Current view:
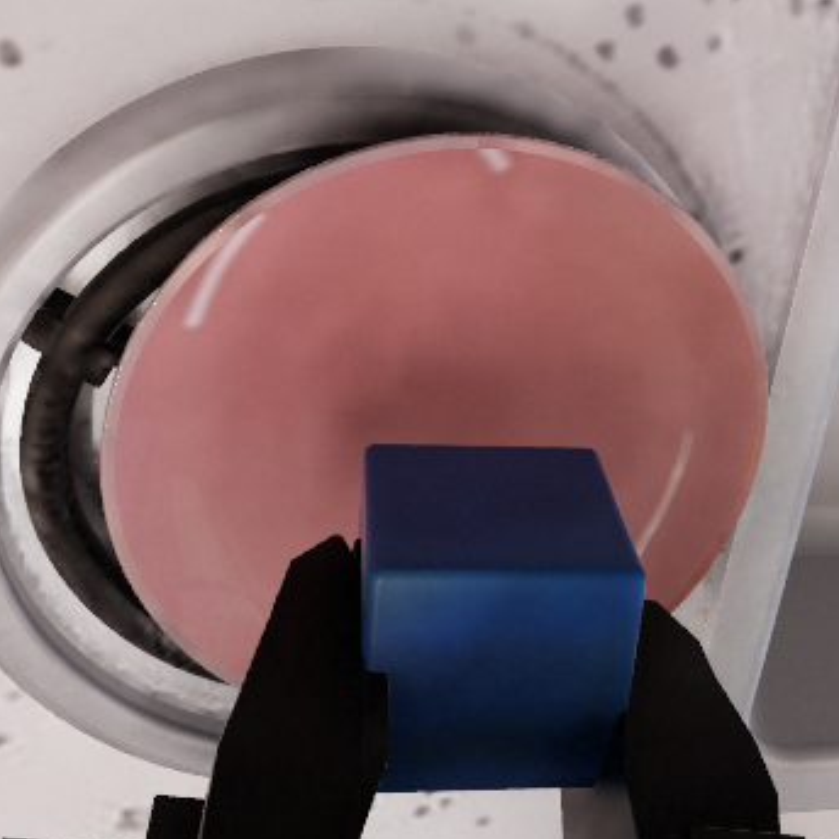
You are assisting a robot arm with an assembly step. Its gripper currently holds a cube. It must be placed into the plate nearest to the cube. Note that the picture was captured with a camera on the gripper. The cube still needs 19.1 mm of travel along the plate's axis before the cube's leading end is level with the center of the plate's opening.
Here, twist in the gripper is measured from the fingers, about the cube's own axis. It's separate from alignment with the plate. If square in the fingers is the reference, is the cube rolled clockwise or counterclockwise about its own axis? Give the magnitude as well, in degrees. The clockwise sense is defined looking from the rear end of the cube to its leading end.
counterclockwise, 9°
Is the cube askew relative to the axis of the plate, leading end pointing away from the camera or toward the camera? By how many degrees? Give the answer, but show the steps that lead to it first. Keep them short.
Leading end at [473, 541]
20 mm back along its center line: [490, 634]
If it were straight, that would be at [506, 640]
The difference has a component of 10.4 px toward the camera
At about 6.67 px/mm, that's 10.4 / 6.67 = 1.6 mm
Its rear end leans asin(1.6 / 20) = 5° that way, so its leading end points away from the camera
Answer: away, 5°
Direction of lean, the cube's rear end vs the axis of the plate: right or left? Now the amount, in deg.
left, 4°
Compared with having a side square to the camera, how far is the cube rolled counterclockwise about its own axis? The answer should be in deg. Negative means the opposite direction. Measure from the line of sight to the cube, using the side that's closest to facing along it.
-14
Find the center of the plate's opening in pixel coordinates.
[454, 458]
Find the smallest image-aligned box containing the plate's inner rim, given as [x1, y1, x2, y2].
[118, 152, 752, 714]
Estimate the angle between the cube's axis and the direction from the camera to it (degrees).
33°
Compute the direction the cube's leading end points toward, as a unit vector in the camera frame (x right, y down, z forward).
[-0.14, -0.31, 0.94]
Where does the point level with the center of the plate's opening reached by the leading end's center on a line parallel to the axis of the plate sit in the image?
[448, 465]
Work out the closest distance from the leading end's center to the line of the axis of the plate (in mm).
1.4 mm
